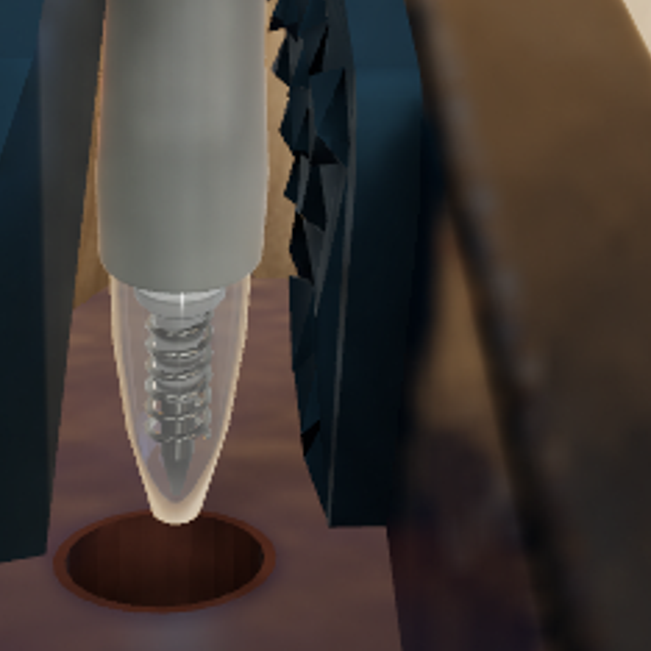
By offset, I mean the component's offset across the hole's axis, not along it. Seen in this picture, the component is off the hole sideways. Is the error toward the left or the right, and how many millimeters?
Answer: Toward the right, 0.7 mm
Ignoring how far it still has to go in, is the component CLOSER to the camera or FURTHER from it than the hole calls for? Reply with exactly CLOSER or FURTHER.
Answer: FURTHER
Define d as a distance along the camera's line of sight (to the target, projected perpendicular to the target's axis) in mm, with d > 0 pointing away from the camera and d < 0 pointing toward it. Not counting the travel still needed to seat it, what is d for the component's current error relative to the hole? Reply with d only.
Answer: 2.1
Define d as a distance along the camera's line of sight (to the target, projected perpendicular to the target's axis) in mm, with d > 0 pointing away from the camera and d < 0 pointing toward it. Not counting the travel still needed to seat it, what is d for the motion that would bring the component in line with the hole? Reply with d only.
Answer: -2.1
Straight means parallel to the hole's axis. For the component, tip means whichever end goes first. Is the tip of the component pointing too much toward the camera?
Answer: No
